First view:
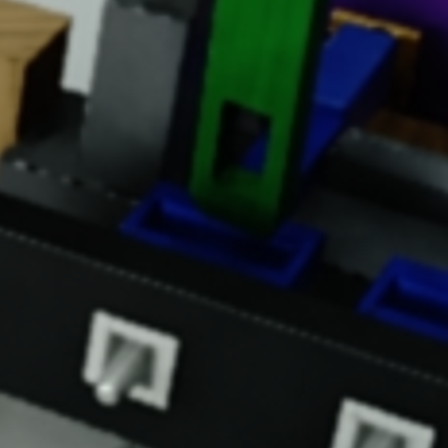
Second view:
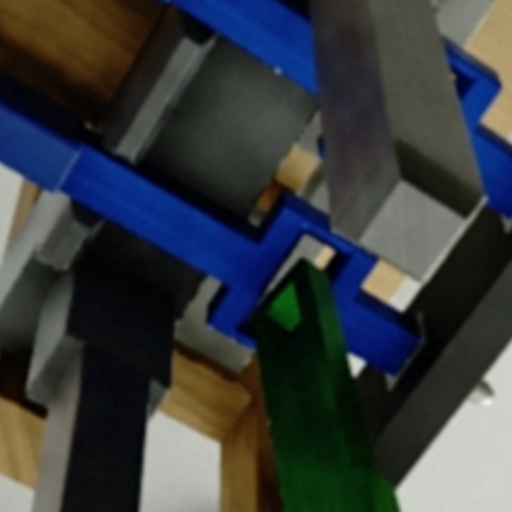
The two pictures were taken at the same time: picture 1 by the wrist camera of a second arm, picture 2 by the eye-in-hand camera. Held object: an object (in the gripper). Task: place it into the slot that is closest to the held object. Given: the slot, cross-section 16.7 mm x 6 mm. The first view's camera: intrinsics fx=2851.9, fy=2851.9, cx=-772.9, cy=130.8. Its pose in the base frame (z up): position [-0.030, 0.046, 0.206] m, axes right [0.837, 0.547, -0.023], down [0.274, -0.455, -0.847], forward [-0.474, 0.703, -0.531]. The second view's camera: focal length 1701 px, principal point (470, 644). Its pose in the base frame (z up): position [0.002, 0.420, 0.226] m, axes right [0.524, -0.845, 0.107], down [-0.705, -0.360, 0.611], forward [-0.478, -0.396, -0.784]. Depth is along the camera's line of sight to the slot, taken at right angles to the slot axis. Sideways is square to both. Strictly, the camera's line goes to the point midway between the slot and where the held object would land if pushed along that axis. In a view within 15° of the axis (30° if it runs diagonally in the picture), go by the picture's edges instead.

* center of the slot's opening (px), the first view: (219, 234)
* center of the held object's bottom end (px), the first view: (237, 225)
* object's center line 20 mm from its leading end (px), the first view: (257, 98)
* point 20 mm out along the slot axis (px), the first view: (246, 100)
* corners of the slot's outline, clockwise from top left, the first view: (162, 199), (299, 244), (279, 270), (141, 225)
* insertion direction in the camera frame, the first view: [0.02, 0.85, 0.53]
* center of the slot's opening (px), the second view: (292, 293)
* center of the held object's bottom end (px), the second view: (286, 281)
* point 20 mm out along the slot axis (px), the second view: (296, 359)
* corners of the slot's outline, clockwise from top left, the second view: (304, 232), (346, 257), (281, 351), (239, 328)
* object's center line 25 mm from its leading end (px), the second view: (306, 375)
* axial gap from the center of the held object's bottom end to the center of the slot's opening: 0.9 mm
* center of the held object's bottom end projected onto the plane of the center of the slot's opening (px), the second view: (286, 279)
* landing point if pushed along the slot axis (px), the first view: (236, 231)
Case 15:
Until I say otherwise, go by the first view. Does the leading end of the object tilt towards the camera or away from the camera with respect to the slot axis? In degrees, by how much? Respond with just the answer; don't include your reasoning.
5° away
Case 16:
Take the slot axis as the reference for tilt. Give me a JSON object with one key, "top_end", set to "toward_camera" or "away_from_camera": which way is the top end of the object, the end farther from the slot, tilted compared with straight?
{"top_end": "toward_camera"}
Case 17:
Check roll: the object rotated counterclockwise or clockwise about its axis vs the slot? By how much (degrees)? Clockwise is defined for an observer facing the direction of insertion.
7° clockwise
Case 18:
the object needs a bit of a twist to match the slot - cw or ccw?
ccw
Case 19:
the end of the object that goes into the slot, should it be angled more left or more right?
left
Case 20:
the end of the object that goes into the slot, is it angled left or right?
right
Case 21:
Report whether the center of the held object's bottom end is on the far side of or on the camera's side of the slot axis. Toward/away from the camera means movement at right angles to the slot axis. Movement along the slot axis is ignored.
far side
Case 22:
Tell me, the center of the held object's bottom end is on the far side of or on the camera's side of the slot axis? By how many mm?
1.5 mm to the far side
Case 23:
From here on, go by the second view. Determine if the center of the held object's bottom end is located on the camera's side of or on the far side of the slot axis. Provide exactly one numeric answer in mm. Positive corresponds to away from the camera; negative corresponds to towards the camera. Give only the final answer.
-2.3
